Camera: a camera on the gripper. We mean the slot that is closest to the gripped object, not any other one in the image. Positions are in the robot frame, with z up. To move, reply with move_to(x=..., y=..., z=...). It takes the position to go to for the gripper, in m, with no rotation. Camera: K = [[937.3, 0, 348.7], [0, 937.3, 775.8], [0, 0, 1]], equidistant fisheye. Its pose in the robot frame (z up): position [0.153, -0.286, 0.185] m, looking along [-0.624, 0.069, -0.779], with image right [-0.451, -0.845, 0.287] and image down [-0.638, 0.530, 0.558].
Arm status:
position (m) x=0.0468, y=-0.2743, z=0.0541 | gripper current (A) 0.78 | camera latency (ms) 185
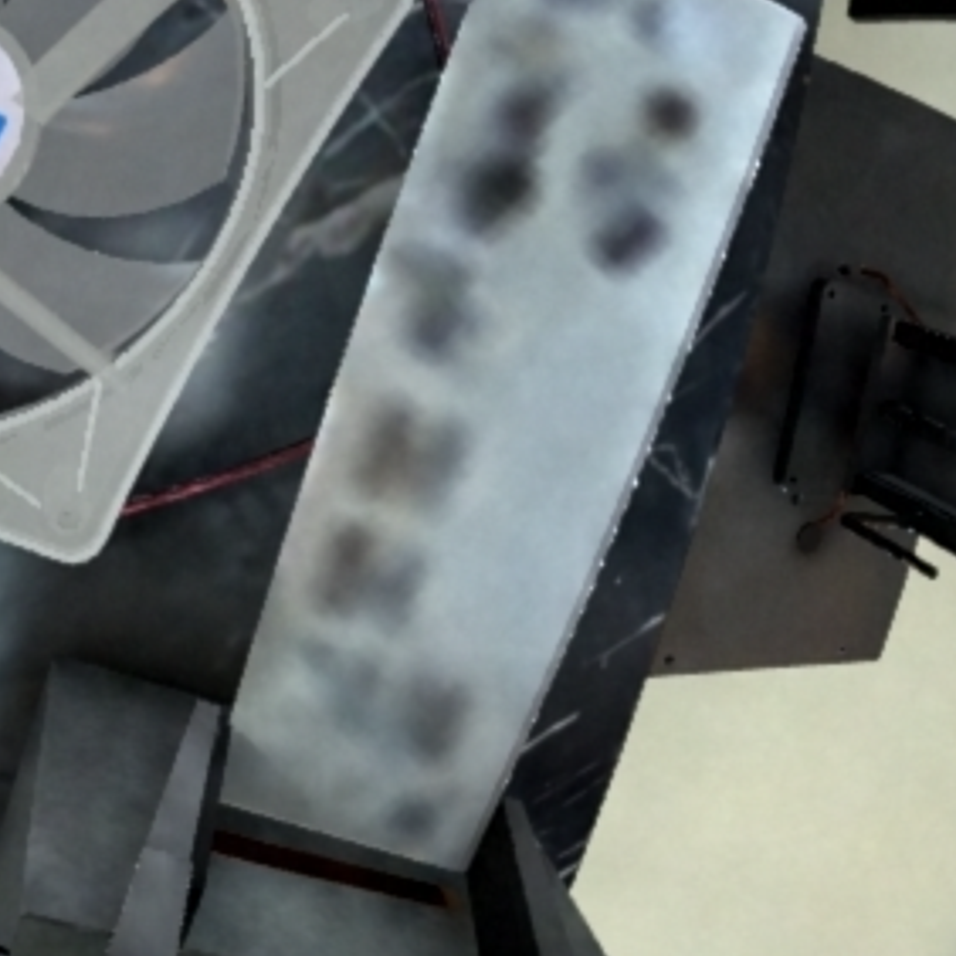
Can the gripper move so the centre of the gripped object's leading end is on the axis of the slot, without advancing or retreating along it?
move_to(x=0.0474, y=-0.2739, z=0.0555)

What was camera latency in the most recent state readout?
185 ms

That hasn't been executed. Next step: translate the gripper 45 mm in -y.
move_to(x=0.0468, y=-0.3193, z=0.0541)
